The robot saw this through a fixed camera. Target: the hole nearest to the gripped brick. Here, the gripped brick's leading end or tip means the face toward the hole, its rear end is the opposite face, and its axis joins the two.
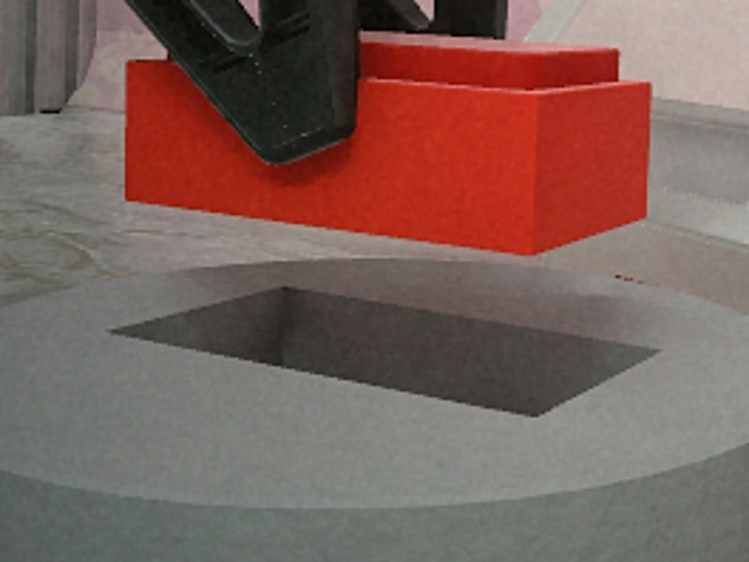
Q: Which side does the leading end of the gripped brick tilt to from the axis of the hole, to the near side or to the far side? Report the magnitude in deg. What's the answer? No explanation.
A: far side, 1 deg

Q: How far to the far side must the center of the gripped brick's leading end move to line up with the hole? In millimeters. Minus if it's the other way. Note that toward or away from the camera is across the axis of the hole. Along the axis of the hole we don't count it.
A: 1.3
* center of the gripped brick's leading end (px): (389, 209)
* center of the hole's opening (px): (389, 341)
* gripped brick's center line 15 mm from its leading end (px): (391, 102)
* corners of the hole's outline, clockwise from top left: (103, 332), (284, 285), (664, 350), (535, 418)
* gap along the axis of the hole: 19.0 mm
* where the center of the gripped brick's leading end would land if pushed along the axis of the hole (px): (384, 343)
